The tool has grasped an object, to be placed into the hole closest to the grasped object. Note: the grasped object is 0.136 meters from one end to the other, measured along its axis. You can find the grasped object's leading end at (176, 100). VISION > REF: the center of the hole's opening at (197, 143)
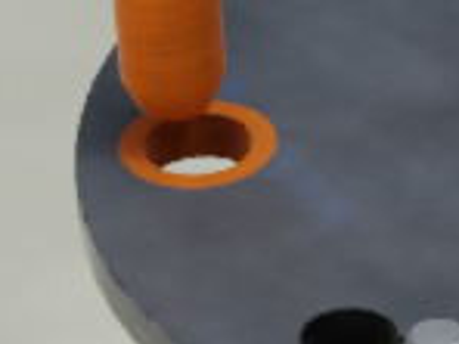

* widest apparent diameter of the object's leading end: 87 px
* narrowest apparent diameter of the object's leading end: 47 px
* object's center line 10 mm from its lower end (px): (169, 25)
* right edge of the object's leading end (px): (219, 97)
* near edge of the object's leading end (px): (177, 124)
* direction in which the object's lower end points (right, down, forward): [0.05, 0.78, 0.63]
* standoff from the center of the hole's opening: 4.7 mm
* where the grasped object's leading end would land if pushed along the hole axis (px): (178, 135)
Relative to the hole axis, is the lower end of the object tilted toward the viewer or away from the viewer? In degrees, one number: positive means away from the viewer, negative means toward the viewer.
0
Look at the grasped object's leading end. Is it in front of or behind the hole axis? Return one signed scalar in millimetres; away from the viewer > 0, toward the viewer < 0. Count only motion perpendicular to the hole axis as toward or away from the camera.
2.0
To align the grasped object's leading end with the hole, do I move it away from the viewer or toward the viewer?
toward
